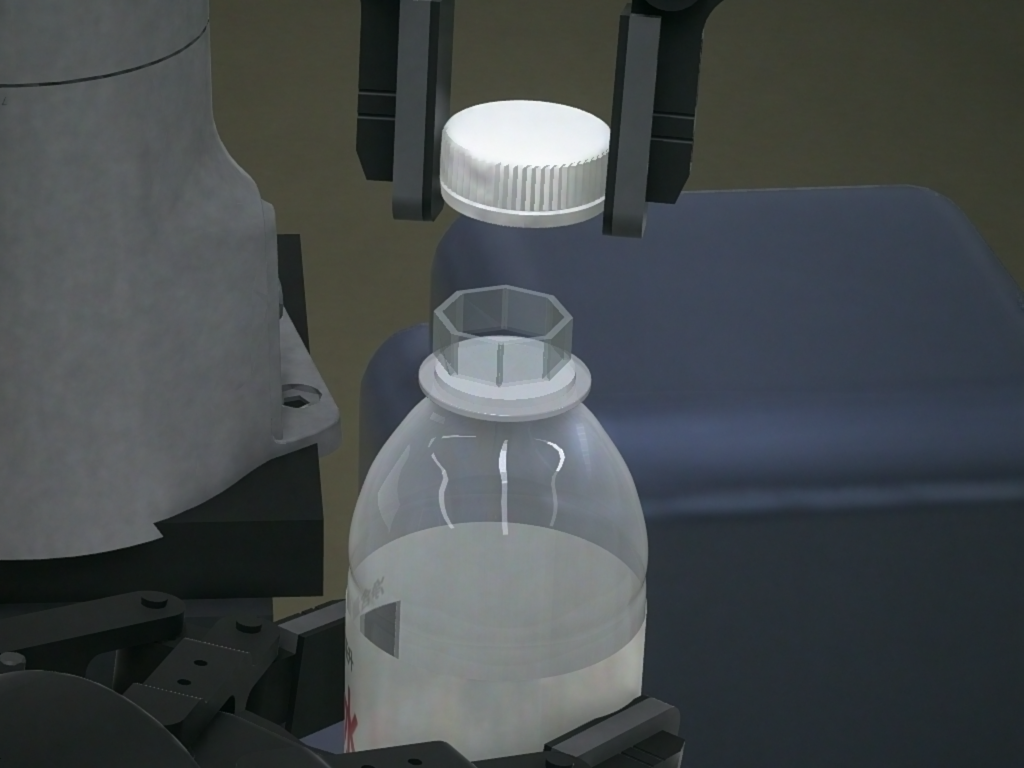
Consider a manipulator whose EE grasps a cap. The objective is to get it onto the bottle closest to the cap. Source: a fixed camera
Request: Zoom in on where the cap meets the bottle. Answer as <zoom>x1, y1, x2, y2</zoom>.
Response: <zoom>340, 60, 680, 400</zoom>
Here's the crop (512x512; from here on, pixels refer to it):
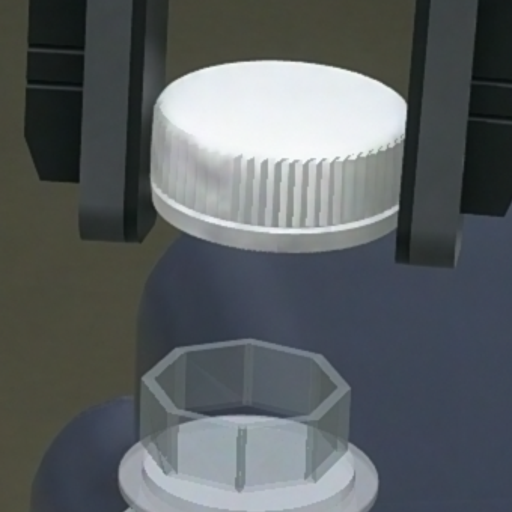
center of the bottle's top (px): (245, 383)
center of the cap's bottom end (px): (279, 202)
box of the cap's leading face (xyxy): [151, 154, 406, 254]
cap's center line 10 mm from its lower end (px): (283, 121)
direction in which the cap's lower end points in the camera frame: [-0.05, 0.89, 0.45]
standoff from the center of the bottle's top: 24.5 mm
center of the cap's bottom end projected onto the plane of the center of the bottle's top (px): (271, 395)

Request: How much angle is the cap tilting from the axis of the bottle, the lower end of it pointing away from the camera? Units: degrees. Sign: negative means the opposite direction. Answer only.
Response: -1
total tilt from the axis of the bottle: 1°
